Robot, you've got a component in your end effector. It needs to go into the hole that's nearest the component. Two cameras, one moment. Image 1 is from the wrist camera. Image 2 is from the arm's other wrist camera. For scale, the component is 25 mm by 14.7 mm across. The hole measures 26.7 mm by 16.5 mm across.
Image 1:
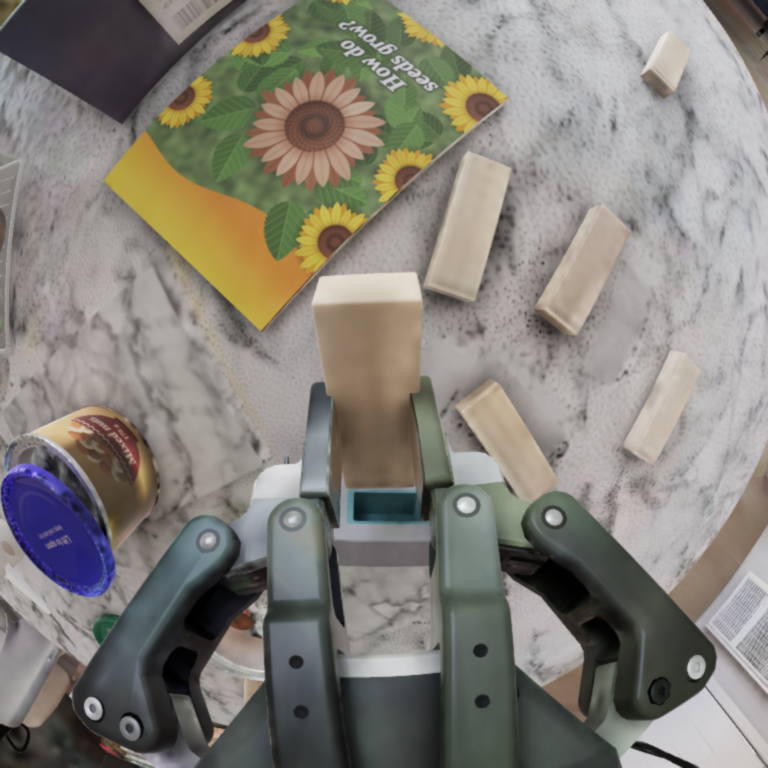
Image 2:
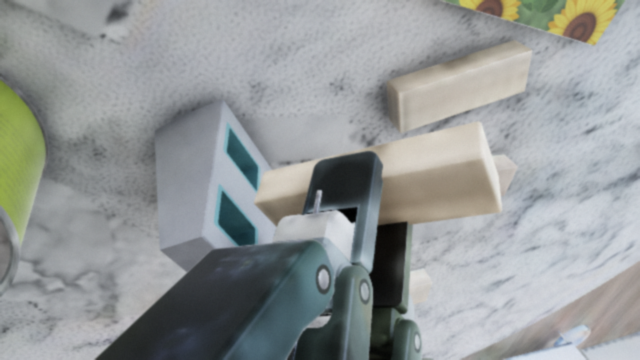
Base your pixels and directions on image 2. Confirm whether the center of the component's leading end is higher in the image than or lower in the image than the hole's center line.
higher
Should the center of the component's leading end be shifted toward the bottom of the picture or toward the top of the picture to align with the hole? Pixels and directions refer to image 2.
down
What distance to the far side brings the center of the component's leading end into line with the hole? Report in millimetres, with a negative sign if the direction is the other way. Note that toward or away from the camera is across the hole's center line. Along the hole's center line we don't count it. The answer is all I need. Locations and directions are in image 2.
+3.2
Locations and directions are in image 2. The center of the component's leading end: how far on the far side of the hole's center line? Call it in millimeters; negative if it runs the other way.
-3.2
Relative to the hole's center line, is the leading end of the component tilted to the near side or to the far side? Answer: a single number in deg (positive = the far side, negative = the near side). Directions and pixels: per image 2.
+15
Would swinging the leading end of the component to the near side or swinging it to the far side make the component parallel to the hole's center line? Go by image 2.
near side
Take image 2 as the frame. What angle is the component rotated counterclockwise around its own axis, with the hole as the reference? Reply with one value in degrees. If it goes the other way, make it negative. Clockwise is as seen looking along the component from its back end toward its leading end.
-2
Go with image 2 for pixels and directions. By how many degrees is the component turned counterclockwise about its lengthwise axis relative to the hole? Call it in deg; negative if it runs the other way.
-2
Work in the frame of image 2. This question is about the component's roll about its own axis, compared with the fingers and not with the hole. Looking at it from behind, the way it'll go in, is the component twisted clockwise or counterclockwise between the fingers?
clockwise
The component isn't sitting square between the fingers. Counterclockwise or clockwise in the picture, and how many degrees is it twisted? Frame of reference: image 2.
Clockwise, 2°
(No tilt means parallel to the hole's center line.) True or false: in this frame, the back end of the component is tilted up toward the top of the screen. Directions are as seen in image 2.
False
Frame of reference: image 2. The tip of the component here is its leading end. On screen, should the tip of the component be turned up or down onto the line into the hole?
down
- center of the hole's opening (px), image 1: (386, 506)
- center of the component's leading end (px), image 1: (379, 472)
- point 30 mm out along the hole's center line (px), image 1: (393, 447)
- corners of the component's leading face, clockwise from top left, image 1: (347, 457), (412, 455), (414, 488), (345, 490)
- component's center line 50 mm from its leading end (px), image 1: (372, 368)
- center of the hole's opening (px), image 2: (238, 226)
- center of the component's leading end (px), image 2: (276, 207)
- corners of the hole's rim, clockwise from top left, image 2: (222, 189), (255, 228), (254, 261), (217, 224)
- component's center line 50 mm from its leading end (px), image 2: (406, 183)
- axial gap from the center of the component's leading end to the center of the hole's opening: 18.4 mm
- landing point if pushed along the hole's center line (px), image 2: (233, 221)
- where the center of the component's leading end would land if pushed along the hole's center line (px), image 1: (376, 507)
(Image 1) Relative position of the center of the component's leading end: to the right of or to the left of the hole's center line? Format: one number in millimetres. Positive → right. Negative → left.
-3.9
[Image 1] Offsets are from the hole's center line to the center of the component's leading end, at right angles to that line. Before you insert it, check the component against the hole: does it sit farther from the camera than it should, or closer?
Closer
